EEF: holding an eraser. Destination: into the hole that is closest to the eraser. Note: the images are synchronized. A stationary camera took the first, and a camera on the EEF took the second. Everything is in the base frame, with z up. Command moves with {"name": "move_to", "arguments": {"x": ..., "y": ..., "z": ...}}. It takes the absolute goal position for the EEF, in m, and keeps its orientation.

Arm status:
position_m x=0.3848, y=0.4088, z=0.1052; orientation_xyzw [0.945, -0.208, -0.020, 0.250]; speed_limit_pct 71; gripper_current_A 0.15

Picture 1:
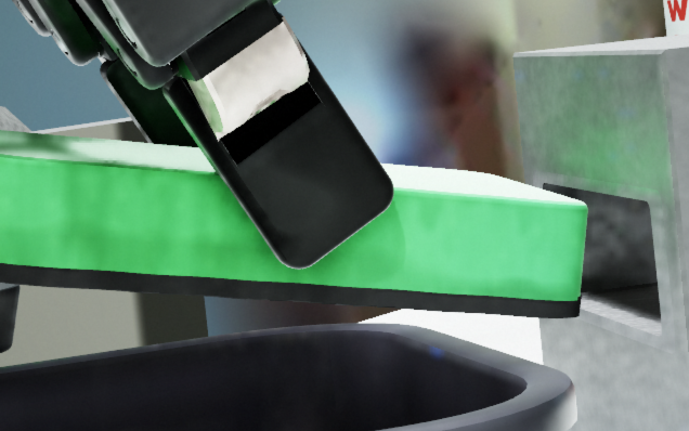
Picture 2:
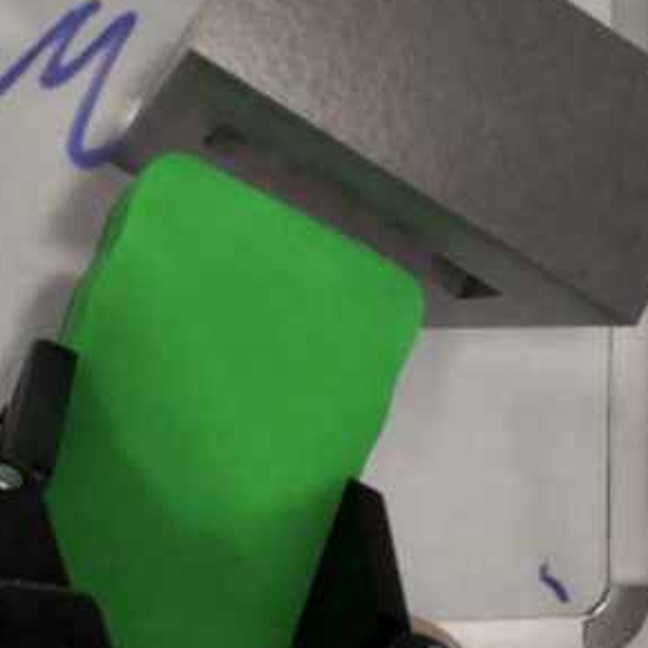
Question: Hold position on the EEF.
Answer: {"name": "move_to", "arguments": {"x": 0.3848, "y": 0.4088, "z": 0.1052}}
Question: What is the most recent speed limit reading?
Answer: 71%
